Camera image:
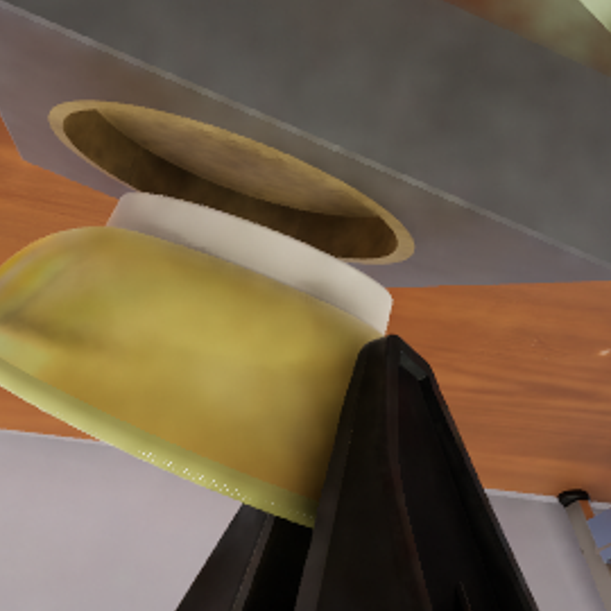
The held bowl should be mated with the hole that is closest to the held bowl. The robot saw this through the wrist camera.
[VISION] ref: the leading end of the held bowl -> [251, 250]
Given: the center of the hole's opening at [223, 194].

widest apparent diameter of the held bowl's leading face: 291 px
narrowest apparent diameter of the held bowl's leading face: 45 px
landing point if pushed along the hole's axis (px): [268, 204]
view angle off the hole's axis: 77°
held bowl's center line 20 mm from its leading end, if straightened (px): [222, 328]
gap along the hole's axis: 12.2 mm

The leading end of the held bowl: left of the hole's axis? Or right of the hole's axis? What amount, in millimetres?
11.5 mm right

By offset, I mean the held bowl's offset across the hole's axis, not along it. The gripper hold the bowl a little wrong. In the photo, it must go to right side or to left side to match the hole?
Left side

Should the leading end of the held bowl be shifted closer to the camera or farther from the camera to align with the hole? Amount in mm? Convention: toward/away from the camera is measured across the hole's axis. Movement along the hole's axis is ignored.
Unclear from this view: probably between 1.0 mm closer and 10.0 mm farther. I'd look again from closer, or from another side.
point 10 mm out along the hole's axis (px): [209, 229]
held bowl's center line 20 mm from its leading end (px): [222, 328]
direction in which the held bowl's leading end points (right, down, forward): [0.37, -0.91, 0.18]

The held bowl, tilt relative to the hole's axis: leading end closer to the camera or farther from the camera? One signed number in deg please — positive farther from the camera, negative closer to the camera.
-1
